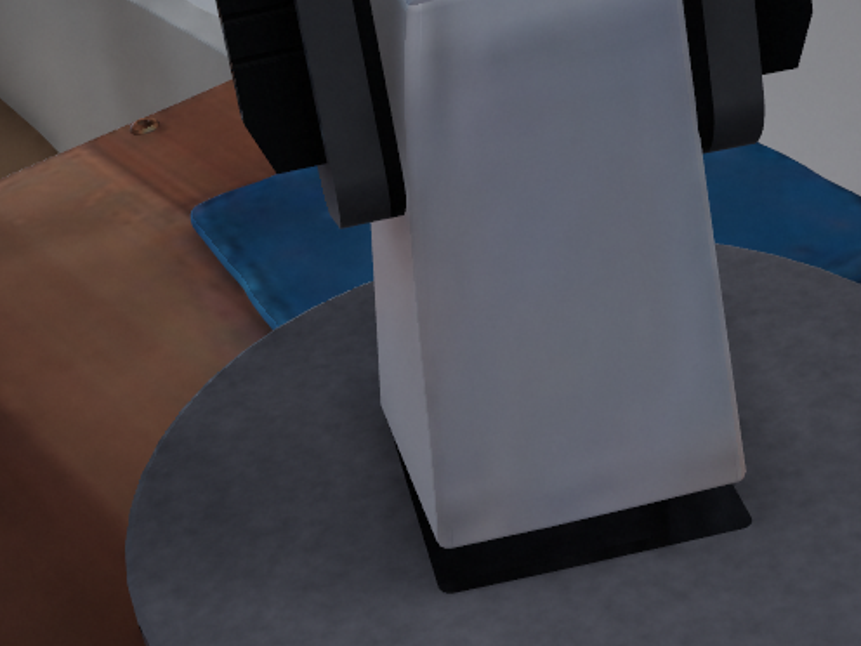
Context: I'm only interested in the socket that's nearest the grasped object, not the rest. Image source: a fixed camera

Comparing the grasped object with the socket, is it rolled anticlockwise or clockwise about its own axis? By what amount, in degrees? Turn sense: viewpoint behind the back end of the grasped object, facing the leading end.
2 degrees anticlockwise

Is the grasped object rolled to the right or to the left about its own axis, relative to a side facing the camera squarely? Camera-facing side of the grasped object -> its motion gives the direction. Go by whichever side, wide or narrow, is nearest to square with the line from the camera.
Right

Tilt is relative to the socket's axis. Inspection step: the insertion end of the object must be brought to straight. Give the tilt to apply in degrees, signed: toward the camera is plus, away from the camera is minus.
-7°

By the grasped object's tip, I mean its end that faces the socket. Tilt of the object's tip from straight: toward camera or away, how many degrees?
Toward, 7°

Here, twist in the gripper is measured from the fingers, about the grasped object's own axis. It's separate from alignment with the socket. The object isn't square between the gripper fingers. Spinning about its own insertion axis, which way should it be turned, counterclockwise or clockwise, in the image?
clockwise

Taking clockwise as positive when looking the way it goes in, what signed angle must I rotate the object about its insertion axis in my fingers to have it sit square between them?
2°
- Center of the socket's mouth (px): (557, 464)
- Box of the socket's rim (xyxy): [385, 351, 756, 597]
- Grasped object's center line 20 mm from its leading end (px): (535, 285)
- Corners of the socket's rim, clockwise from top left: (385, 411), (658, 351), (756, 526), (440, 597)
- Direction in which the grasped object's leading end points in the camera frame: [0.15, 0.83, 0.53]
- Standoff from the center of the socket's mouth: 0.4 cm
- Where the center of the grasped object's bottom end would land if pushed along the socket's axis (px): (554, 466)
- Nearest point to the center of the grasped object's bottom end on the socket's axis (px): (555, 440)
